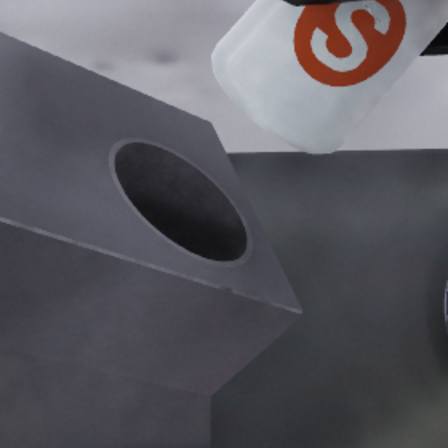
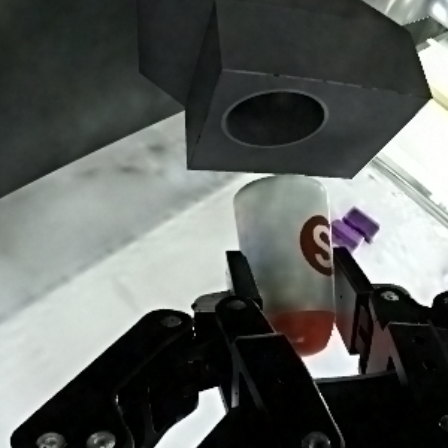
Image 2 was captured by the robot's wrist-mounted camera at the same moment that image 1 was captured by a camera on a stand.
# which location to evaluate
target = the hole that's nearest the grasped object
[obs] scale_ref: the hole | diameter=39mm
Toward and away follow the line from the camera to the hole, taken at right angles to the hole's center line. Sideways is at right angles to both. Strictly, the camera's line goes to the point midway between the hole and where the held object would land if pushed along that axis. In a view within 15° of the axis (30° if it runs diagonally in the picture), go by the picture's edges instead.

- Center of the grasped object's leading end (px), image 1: x=268, y=106
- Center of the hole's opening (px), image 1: x=182, y=199
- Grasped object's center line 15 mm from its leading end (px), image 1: x=315, y=53
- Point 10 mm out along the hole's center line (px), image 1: x=207, y=170
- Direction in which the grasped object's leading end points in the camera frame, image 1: [-0.50, 0.67, 0.55]
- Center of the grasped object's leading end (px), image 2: x=279, y=191
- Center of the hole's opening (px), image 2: x=275, y=121
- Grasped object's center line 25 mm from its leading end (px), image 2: x=286, y=257
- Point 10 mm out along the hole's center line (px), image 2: x=278, y=143
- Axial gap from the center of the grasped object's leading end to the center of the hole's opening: 30.2 mm
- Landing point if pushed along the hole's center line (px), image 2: x=270, y=121
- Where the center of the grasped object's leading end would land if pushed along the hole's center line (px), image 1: x=186, y=198
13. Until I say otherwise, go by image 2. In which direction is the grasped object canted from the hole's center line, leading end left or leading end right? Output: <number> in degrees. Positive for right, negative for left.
0
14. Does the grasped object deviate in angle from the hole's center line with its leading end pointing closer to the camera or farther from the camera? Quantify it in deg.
1 degree closer
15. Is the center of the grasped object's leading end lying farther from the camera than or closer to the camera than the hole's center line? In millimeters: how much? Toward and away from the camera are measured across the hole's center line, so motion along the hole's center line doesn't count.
0.1 mm farther
